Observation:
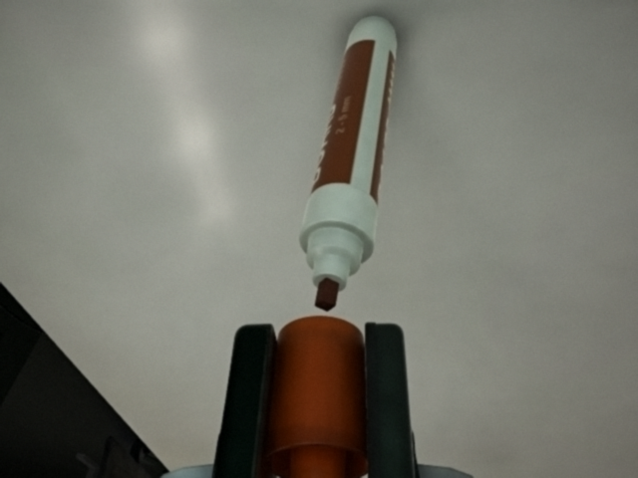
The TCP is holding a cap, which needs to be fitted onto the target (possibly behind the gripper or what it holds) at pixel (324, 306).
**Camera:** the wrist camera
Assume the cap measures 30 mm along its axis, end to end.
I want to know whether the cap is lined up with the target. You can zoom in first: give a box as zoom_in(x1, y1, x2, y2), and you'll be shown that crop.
zoom_in(140, 208, 410, 478)
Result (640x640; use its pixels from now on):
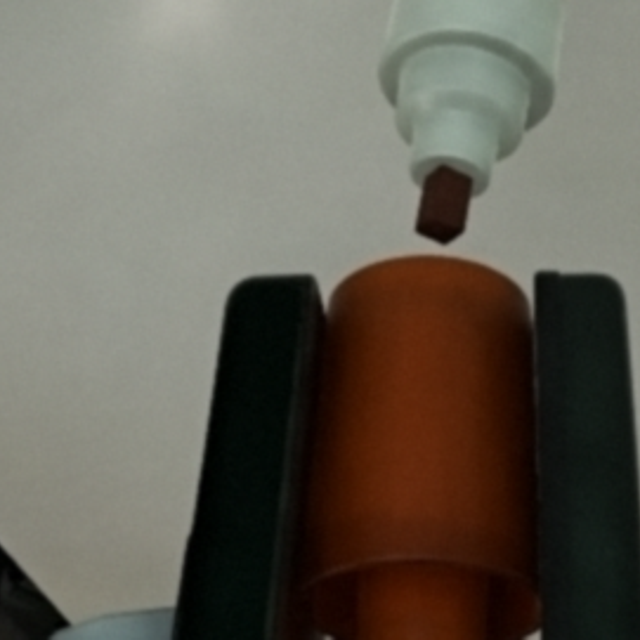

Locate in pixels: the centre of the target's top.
(439,232)

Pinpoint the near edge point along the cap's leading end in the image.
(438,253)

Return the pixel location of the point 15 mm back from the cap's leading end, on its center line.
(425,473)

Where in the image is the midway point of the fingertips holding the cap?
(430,326)

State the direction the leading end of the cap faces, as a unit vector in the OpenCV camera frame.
[0.02, -0.73, 0.68]

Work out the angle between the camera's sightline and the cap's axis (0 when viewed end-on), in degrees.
58

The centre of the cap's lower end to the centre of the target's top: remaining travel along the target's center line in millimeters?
7.0 mm

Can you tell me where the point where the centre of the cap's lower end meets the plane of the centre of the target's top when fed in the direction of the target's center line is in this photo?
(441,244)

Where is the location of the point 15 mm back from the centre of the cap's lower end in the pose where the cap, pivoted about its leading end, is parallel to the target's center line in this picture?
(400,475)

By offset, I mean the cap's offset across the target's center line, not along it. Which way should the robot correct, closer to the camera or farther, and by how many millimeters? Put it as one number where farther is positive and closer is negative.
-1.9 mm

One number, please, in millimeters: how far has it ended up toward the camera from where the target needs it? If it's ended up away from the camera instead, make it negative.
-1.9 mm

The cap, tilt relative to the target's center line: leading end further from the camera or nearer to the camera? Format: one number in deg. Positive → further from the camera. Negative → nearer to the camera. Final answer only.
4

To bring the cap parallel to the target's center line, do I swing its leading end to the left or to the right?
Right

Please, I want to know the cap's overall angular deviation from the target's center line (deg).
9
